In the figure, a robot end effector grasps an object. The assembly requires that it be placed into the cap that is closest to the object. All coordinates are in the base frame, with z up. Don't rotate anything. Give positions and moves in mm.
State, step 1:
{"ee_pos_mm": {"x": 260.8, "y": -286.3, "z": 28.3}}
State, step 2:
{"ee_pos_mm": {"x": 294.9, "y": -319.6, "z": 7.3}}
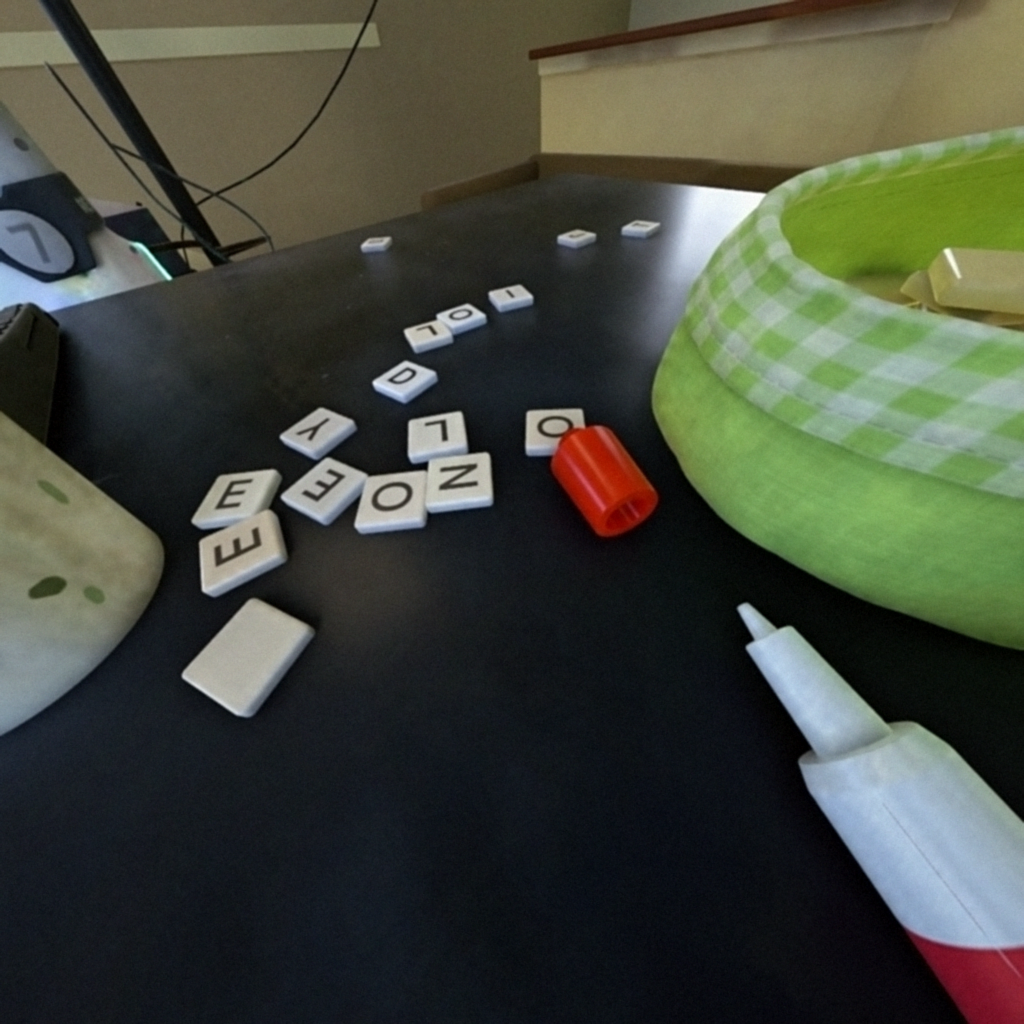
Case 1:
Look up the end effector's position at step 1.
{"x": 260.8, "y": -286.3, "z": 28.3}
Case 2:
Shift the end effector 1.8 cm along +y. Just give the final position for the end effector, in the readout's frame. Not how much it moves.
{"x": 294.9, "y": -301.6, "z": 7.3}
